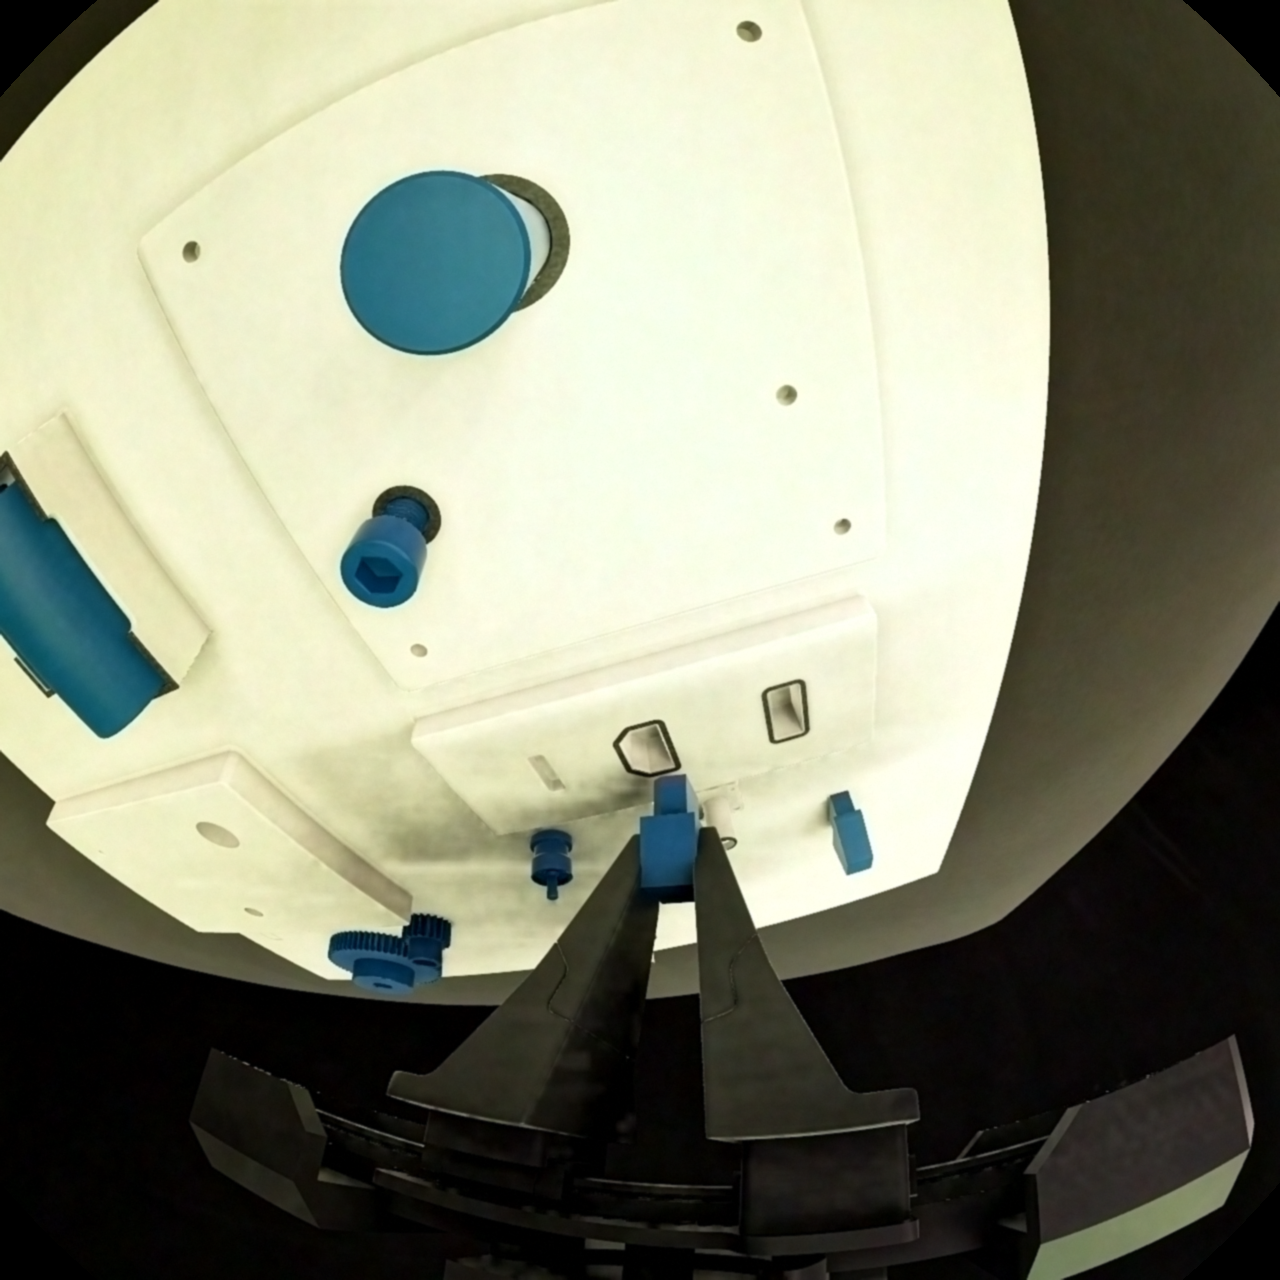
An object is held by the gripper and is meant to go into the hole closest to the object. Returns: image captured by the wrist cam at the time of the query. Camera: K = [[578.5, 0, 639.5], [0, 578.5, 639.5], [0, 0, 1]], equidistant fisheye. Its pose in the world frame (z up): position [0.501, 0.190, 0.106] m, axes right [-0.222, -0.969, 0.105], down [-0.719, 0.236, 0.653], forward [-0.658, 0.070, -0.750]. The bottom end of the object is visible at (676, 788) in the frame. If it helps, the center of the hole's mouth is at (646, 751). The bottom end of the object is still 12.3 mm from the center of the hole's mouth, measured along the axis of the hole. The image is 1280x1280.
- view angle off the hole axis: 52°
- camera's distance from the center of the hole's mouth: 14.9 cm
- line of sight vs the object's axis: 68°
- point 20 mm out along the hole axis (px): (656, 818)
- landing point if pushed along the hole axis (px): (669, 749)
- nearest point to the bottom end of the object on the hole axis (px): (652, 791)
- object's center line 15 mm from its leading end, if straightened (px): (685, 841)

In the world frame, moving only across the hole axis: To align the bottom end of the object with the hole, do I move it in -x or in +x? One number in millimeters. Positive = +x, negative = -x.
0.9

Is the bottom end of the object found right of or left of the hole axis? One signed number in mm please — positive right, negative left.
5.7

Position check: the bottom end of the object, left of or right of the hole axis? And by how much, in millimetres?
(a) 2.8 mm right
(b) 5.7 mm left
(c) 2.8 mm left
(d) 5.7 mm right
d

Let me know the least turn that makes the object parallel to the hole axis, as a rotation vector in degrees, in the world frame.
[9, 11, 0]

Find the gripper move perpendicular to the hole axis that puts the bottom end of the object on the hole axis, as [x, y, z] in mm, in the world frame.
[0.9, 5.7, 0.0]

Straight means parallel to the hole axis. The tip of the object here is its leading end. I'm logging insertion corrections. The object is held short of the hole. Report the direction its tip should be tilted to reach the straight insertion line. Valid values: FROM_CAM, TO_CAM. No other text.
FROM_CAM

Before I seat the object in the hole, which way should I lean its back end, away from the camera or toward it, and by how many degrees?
Toward the camera, by 12 degrees.

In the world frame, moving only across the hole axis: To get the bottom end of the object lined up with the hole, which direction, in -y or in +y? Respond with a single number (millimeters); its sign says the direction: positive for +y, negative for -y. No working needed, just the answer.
5.7

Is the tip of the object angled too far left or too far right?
Too far right

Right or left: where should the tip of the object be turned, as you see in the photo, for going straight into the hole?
left
